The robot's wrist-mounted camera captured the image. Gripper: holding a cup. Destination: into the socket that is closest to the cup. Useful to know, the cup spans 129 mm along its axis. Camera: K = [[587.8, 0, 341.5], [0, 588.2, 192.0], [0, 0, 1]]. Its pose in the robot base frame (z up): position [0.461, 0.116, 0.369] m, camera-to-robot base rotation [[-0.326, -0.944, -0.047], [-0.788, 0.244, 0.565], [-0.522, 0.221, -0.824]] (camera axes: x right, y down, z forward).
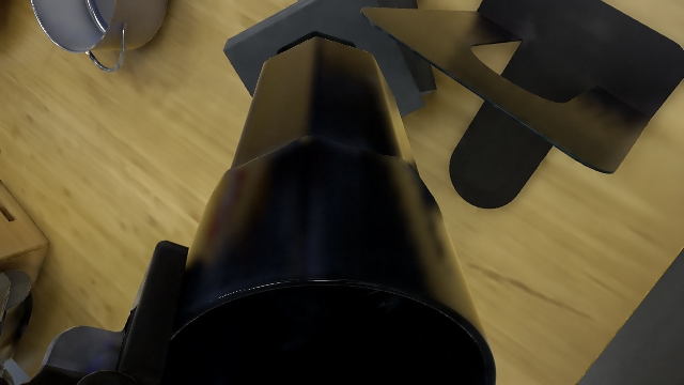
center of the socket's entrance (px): [319, 83]
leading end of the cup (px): [322, 102]
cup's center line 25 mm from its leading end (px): [322, 137]
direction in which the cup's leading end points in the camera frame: [-0.02, -0.63, 0.78]
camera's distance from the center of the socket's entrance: 34.1 cm
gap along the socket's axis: 10.46 cm
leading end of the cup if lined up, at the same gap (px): [325, 165]

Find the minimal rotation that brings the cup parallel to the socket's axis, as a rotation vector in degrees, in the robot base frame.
[5, 6, 6]

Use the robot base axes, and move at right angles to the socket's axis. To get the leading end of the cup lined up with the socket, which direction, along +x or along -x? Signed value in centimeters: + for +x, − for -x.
-2.35

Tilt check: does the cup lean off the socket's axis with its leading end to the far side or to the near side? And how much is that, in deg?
9 deg to the near side

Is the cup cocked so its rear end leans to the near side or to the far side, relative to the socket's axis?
far side

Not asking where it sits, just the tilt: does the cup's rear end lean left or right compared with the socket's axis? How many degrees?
3 deg left

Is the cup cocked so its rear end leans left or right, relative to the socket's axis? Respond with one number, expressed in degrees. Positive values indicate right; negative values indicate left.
-3

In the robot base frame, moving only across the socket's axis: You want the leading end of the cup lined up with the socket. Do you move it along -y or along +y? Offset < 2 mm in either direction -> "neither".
+y

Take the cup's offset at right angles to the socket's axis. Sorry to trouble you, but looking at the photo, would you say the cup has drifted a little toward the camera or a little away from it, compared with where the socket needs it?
toward

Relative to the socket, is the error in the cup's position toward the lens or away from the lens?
Toward the lens

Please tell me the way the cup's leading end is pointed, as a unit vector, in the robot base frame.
[0.56, 0.31, -0.77]
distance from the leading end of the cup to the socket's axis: 2.75 cm
